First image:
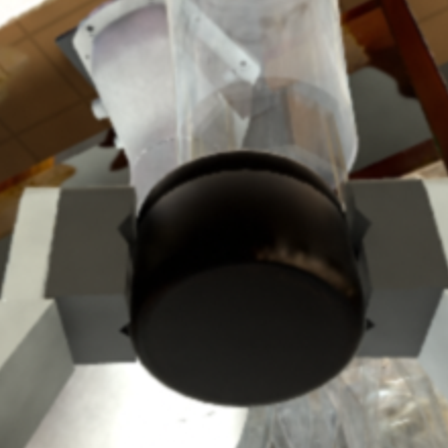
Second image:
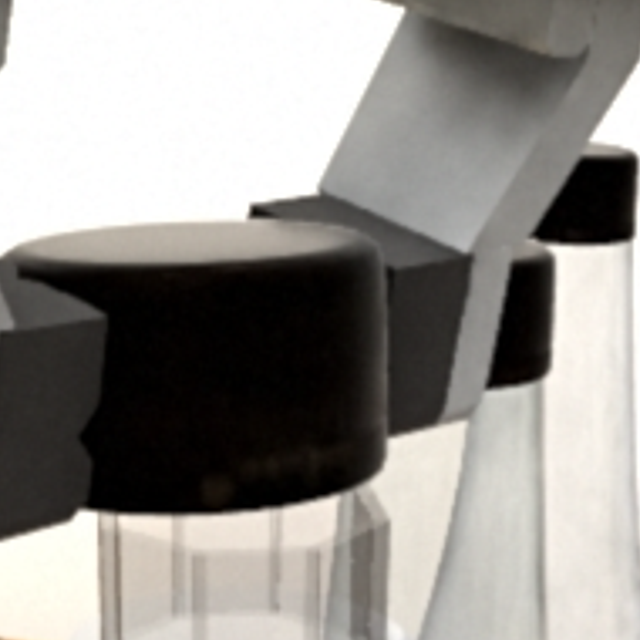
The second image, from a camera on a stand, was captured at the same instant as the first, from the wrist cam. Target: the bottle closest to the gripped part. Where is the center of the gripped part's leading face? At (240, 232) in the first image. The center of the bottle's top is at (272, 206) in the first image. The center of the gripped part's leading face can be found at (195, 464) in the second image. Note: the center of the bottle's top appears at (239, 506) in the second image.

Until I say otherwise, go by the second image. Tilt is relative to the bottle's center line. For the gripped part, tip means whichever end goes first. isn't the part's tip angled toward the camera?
yes

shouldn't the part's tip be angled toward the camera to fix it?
no

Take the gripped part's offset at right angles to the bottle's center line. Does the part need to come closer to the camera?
No.

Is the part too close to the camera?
Yes.

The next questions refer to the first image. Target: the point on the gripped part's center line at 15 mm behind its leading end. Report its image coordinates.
(246, 318)

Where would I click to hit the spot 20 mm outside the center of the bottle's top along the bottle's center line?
(285, 324)

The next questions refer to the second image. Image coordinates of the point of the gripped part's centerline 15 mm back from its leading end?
(189, 274)

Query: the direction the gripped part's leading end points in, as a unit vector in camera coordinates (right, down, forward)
[0.01, 0.96, 0.28]

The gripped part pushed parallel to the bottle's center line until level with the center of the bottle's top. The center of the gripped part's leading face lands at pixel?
(195, 520)

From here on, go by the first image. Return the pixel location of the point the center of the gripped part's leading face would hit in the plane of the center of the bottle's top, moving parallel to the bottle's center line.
(238, 208)
